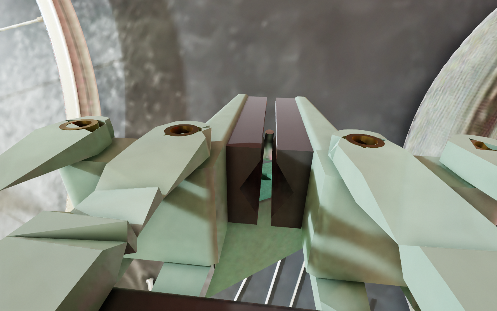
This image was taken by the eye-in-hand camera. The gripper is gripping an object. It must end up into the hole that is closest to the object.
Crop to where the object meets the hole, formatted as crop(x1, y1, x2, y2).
crop(220, 100, 320, 200)
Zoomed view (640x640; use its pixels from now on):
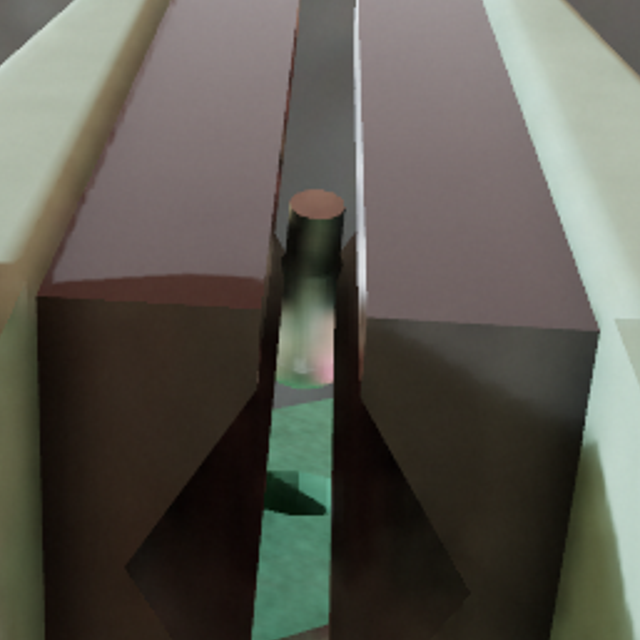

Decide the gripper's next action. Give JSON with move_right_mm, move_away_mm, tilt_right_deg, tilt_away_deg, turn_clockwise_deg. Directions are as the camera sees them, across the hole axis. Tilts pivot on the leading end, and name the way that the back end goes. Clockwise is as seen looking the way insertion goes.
{"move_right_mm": 0.3, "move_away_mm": 0.0, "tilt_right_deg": 0, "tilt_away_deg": 21, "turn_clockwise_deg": 0}
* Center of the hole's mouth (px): (294,492)
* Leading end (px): (302,368)
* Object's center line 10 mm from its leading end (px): (313,249)
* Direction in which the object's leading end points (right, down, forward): [-0.02, 0.78, 0.62]
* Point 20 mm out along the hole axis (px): (319,219)
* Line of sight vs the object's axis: 51°
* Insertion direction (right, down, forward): [-0.06, 0.95, 0.30]
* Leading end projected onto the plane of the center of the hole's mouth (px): (291,492)
